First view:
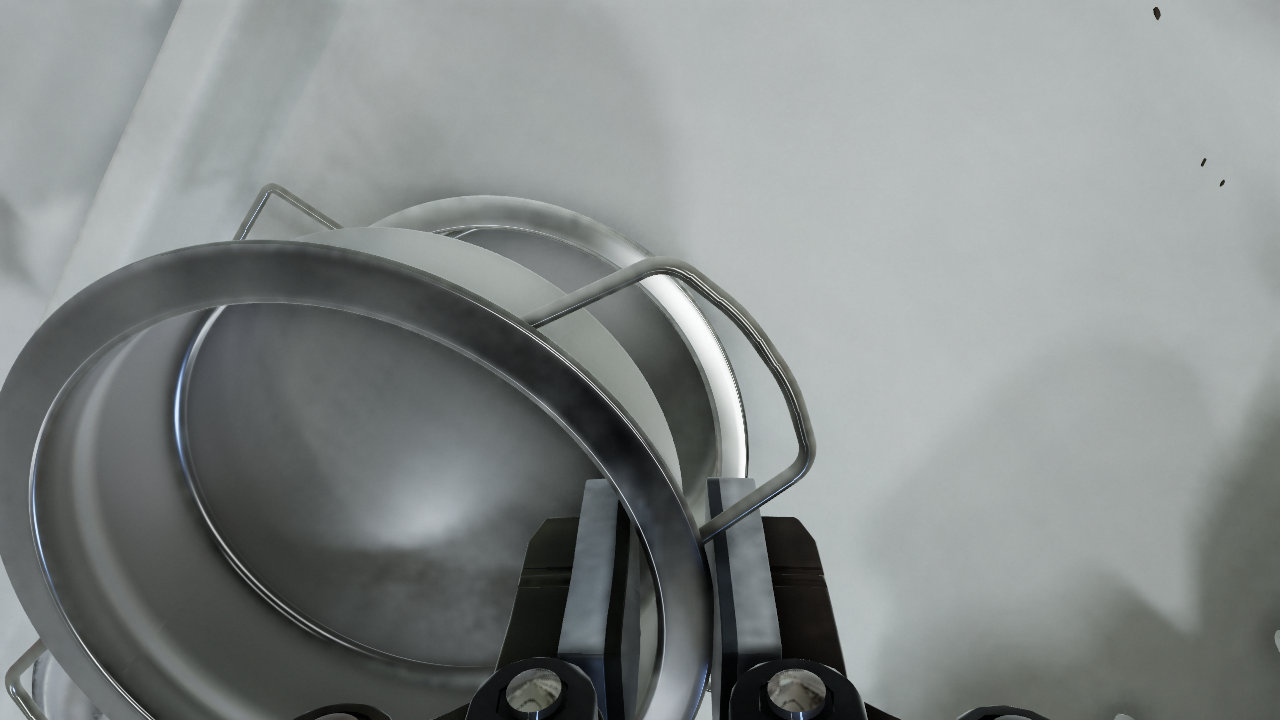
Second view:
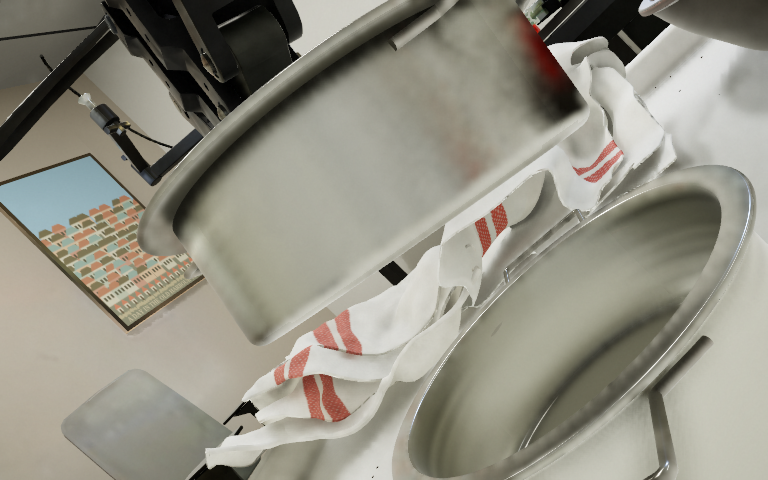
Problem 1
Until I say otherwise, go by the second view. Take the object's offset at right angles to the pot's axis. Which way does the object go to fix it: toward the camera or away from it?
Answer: Away from the camera, 4.2 mm.

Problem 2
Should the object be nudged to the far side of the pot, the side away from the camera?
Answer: Yes

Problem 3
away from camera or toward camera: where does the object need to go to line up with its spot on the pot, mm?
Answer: away from camera, 4.2 mm

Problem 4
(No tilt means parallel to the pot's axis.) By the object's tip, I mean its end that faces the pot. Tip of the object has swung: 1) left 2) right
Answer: 1

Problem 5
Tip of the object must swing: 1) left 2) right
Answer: 2

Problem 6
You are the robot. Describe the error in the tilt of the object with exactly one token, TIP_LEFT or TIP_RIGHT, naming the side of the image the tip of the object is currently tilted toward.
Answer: TIP_LEFT

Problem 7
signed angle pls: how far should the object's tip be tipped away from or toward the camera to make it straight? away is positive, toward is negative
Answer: +4°

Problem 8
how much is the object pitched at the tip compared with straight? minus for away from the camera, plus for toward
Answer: +4°

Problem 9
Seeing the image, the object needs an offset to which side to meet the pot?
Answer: The right

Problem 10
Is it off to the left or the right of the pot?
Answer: left
